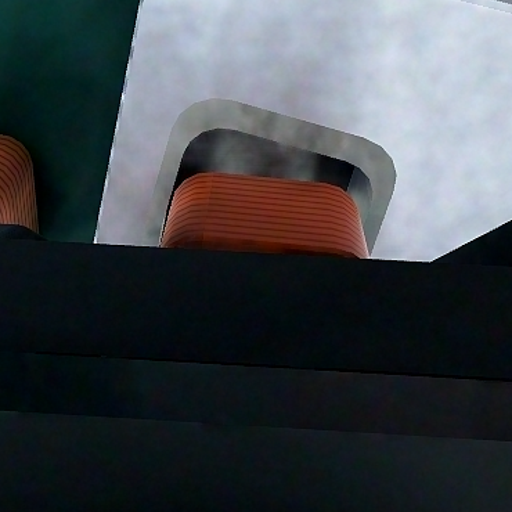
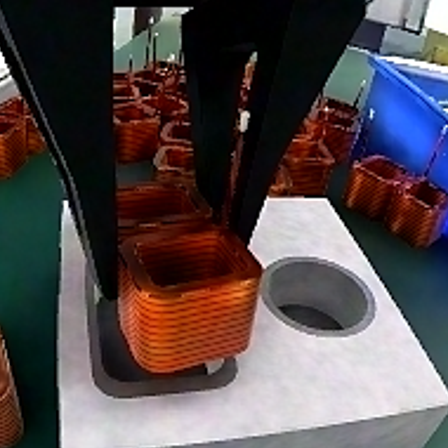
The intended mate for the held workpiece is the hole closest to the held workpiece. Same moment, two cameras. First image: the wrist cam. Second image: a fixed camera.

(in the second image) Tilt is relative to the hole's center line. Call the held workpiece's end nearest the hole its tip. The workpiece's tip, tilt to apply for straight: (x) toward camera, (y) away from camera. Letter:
y

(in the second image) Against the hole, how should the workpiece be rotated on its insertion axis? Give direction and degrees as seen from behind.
Clockwise 11°

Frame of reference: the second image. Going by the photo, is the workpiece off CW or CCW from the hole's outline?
It's off 11° CCW.

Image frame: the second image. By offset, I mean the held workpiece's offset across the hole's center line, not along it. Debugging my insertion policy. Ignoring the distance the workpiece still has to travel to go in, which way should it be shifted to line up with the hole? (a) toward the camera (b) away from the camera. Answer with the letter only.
b

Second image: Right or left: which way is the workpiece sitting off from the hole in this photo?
right
